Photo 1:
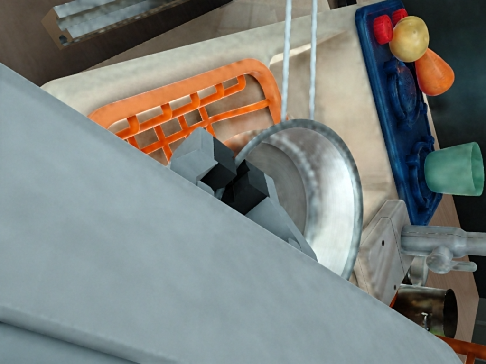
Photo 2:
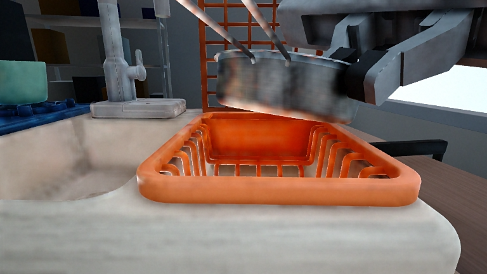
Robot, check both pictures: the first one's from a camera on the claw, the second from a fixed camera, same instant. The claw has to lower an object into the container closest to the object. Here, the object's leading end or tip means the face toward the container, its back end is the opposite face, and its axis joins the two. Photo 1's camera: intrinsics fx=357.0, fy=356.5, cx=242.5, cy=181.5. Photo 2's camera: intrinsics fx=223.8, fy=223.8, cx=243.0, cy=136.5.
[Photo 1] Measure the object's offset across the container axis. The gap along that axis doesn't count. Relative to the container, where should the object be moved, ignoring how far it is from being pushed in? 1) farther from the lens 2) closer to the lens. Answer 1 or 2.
1
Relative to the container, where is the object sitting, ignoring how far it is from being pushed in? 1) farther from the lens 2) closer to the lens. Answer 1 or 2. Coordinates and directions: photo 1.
2
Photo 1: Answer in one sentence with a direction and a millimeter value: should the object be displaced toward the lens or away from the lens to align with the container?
It should be displaced 12.7 mm away from the lens.
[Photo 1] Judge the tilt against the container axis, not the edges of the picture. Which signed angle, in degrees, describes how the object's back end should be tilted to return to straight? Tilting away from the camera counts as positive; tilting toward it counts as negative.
+3°
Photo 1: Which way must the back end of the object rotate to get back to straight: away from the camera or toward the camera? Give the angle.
Away from the camera, 3°
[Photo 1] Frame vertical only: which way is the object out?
Toward the top
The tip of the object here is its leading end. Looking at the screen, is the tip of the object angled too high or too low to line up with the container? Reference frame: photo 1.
Too high
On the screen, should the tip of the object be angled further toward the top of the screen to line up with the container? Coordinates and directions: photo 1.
No
